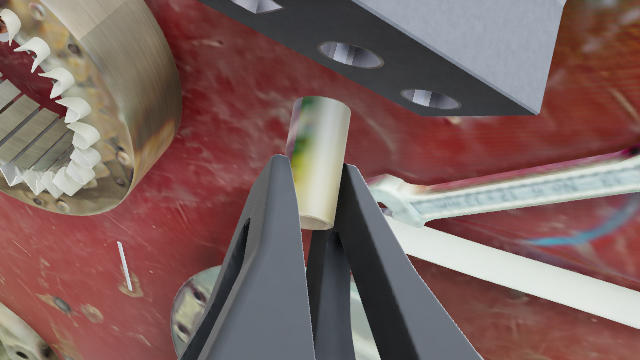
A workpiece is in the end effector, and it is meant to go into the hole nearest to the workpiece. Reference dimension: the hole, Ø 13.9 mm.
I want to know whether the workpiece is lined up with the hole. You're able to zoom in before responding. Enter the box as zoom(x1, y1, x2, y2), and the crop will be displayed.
zoom(220, 40, 470, 290)
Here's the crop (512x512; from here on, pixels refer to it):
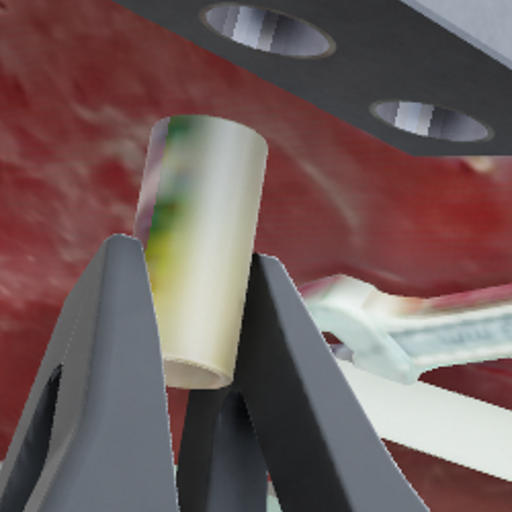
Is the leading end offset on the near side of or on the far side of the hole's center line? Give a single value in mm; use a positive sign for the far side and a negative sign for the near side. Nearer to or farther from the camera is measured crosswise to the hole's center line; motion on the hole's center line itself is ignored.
2.8
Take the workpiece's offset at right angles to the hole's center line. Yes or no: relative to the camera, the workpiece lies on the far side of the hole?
Yes
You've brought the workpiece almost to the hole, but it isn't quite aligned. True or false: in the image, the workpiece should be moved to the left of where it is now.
False
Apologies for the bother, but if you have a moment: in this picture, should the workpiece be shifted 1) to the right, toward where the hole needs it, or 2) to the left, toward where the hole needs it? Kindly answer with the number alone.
1
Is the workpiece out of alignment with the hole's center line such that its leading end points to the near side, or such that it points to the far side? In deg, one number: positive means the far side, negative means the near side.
10
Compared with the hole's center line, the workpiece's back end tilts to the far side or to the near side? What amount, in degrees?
10 degrees to the near side
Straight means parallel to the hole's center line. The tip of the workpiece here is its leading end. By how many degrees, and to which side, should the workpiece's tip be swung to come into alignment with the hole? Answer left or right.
5 degrees, right
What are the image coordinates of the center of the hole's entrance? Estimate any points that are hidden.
(267, 31)
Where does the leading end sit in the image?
(209, 139)
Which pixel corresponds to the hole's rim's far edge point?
(261, 50)
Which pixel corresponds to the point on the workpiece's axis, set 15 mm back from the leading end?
(188, 265)
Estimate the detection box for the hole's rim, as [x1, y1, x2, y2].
[206, 6, 328, 56]
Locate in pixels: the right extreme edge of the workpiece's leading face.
(267, 149)
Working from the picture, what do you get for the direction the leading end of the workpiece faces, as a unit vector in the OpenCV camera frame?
[0.15, -0.94, 0.29]
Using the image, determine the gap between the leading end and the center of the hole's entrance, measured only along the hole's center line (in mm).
12.8
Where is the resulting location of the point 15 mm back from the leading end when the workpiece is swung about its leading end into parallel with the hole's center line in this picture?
(175, 268)
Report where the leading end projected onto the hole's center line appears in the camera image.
(238, 141)
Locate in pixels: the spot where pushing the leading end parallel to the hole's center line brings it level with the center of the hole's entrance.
(238, 32)
